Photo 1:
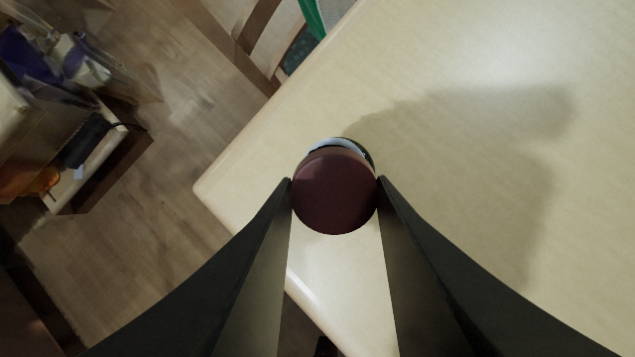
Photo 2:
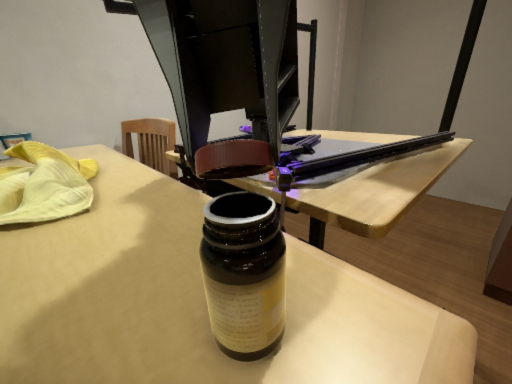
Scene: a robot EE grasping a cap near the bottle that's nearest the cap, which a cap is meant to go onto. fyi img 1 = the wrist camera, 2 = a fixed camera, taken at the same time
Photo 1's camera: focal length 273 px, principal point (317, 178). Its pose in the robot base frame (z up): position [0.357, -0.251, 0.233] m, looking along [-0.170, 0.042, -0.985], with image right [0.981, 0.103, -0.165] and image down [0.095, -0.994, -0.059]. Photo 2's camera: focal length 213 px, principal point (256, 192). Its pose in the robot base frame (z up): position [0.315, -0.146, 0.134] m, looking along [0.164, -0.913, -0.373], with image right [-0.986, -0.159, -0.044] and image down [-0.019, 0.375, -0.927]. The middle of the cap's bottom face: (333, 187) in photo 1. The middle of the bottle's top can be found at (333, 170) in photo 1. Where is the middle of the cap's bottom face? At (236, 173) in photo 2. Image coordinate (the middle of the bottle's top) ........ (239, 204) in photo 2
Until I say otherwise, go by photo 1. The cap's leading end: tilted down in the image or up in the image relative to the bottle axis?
up

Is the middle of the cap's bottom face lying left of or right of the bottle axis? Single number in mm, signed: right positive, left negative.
1.8

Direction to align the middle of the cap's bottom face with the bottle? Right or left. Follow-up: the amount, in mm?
left, 1.8 mm

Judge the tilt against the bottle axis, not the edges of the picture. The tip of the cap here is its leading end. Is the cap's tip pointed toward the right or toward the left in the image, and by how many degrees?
Toward the left, 6°

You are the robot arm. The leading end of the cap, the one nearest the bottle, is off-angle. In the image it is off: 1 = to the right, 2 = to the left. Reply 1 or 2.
2

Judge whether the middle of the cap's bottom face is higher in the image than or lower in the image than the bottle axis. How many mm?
lower, 9.3 mm
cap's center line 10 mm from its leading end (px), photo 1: (334, 196)
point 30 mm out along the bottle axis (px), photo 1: (325, 164)
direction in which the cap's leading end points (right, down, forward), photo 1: [0.05, -0.36, 0.93]
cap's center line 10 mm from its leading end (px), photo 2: (234, 154)
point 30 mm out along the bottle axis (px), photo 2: (234, 144)
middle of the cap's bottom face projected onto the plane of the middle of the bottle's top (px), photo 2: (238, 197)
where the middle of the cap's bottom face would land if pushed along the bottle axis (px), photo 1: (336, 187)
